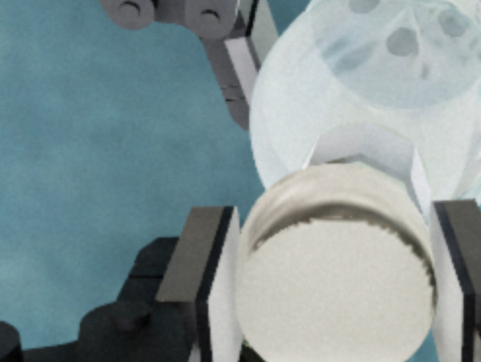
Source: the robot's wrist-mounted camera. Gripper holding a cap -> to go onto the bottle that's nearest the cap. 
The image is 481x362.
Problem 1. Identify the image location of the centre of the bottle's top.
[355, 219]

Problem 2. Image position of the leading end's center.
[334, 246]

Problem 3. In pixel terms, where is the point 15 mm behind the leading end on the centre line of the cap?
[335, 292]

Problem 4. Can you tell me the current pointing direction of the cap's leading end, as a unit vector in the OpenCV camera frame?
[-0.02, -0.27, 0.96]

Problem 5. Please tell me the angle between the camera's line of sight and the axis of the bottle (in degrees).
27.3 deg

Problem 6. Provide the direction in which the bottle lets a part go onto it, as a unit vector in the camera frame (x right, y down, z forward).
[0.13, -0.28, 0.95]

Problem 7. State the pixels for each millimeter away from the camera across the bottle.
5.0

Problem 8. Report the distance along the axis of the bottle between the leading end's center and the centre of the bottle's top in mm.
16 mm

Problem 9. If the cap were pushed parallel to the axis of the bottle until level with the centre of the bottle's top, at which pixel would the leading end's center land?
[346, 205]

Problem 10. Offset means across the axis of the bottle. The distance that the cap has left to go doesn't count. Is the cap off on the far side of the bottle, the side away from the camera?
No

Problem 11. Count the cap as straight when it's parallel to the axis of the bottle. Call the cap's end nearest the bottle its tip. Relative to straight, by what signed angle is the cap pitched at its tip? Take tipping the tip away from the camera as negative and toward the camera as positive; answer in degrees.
-2.5°

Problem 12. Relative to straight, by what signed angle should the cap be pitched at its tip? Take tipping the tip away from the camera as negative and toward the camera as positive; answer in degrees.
+2.5°

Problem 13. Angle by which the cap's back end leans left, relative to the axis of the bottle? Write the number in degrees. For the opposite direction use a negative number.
-8.2

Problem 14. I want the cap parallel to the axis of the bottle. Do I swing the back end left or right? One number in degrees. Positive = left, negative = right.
8.2

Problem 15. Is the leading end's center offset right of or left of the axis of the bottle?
left

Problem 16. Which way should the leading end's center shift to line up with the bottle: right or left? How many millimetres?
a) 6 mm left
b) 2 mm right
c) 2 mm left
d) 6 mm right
b
